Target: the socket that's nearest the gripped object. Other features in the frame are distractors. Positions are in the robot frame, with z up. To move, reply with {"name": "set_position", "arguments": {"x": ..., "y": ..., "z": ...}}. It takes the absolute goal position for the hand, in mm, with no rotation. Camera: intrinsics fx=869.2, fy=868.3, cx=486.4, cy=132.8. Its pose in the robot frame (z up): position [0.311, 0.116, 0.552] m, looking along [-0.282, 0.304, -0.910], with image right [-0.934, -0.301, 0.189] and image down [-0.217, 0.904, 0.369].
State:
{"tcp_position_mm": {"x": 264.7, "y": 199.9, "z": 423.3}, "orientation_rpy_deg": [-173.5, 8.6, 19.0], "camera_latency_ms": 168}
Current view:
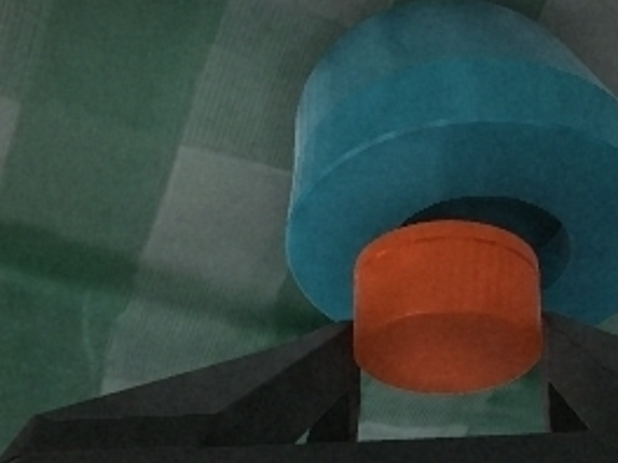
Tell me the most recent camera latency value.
168 ms
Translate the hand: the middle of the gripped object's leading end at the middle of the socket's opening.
{"name": "set_position", "arguments": {"x": 258.9, "y": 196.9, "z": 420.6}}
